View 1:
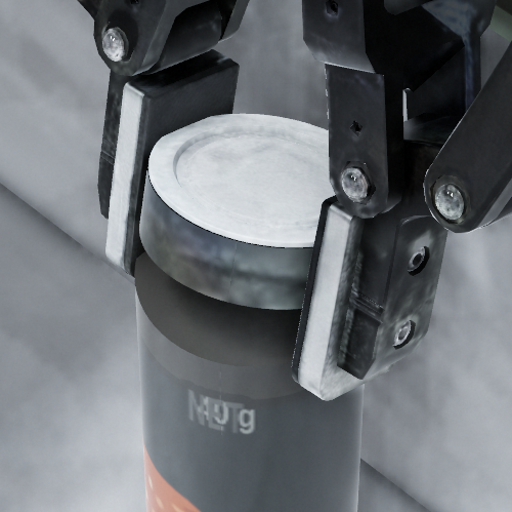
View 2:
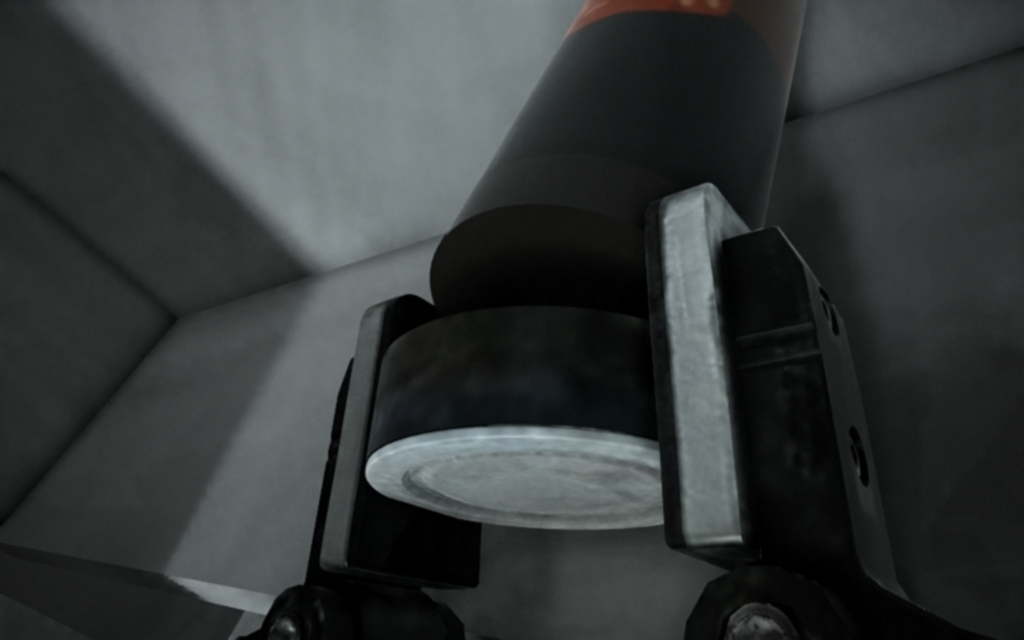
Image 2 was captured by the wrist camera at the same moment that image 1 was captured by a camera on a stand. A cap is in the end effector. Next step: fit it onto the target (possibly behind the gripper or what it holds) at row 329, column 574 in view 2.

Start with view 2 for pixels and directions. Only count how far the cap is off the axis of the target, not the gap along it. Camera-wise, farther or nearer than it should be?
Farther

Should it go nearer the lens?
Yes

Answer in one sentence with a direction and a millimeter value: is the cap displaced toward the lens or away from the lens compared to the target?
It is displaced 1.0 mm away from the lens.

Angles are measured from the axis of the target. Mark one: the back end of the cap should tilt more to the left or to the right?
left

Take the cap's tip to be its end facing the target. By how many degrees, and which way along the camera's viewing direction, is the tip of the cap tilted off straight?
9° toward the camera
